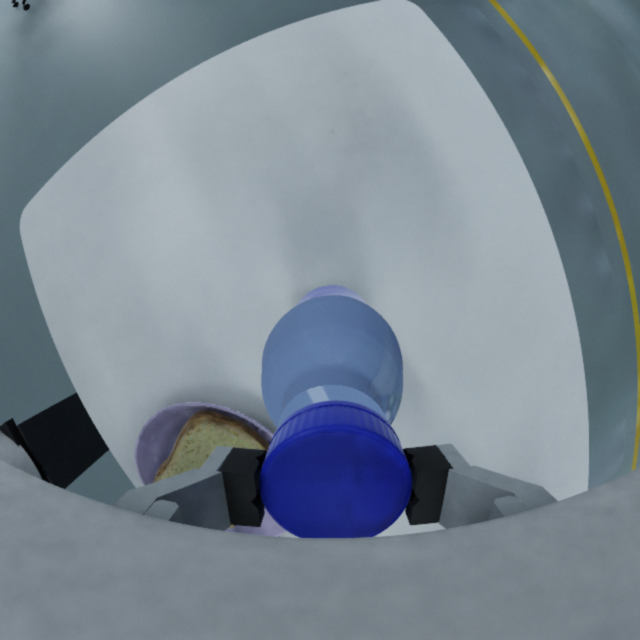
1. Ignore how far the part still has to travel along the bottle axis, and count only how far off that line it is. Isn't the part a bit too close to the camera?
No

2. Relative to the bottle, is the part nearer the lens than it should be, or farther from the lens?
Farther

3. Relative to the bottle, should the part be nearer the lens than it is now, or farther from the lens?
Nearer

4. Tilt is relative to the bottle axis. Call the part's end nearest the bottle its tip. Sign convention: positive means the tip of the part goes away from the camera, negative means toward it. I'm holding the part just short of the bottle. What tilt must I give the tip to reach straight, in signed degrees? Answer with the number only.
-5
